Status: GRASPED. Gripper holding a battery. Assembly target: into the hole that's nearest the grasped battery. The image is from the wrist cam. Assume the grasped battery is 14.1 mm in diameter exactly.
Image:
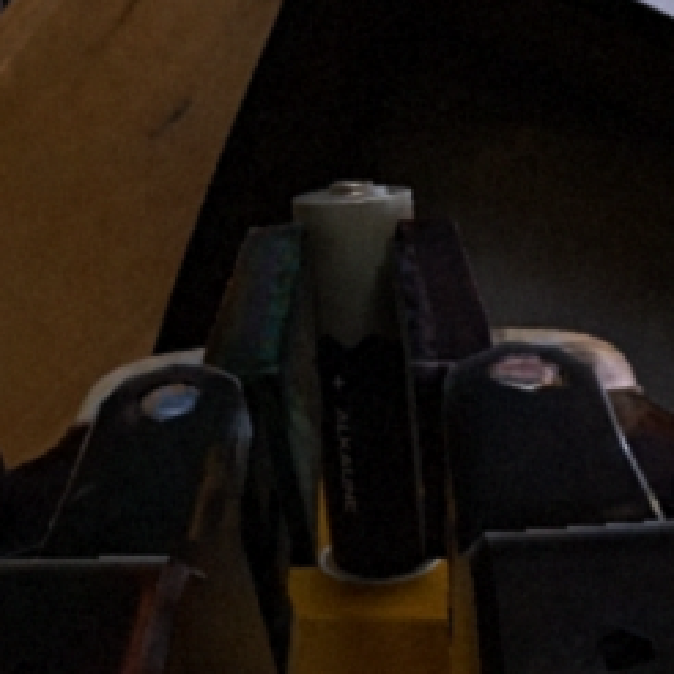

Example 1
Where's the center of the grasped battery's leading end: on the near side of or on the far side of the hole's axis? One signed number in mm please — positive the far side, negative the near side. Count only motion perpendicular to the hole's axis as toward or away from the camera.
-4.9

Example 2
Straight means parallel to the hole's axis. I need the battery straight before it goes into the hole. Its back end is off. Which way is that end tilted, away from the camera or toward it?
Toward the camera.

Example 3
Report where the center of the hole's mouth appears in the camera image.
(381, 554)

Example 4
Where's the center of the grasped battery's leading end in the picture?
(381, 553)

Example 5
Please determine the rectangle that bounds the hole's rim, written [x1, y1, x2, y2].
[324, 531, 437, 580]

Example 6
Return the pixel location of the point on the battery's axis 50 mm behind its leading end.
(350, 185)

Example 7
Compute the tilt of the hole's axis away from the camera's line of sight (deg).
65 degrees

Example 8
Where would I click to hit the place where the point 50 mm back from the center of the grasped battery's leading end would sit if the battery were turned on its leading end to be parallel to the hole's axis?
(354, 183)

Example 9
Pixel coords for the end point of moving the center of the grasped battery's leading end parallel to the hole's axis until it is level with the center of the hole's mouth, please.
(382, 569)

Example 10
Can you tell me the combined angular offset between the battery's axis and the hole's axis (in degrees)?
5 degrees
